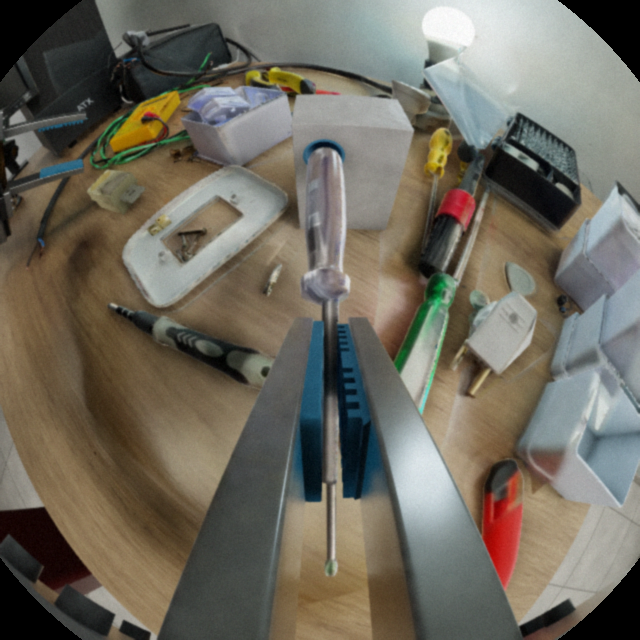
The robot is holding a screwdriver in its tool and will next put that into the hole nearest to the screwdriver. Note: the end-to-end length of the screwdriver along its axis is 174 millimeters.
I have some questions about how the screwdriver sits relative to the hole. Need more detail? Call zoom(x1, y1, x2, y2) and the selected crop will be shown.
zoom(260, 110, 400, 250)
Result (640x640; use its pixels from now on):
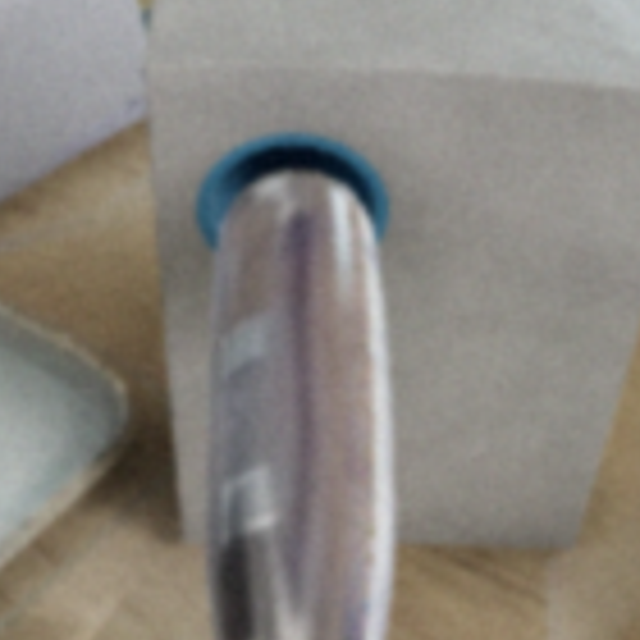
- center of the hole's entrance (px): [292, 212]
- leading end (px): [295, 216]
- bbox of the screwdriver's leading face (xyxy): [229, 163, 362, 266]
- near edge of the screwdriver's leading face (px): [294, 163]
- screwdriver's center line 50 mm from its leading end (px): [300, 544]
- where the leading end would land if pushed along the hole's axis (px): [295, 183]
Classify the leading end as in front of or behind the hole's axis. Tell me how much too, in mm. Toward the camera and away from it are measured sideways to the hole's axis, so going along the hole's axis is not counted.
in front, 4 mm
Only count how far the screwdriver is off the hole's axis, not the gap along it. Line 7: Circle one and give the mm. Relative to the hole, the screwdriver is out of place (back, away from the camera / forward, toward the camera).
Forward, toward the camera, 4 mm
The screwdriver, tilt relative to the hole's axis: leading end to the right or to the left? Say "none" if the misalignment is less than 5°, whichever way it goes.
none
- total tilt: 0.4°
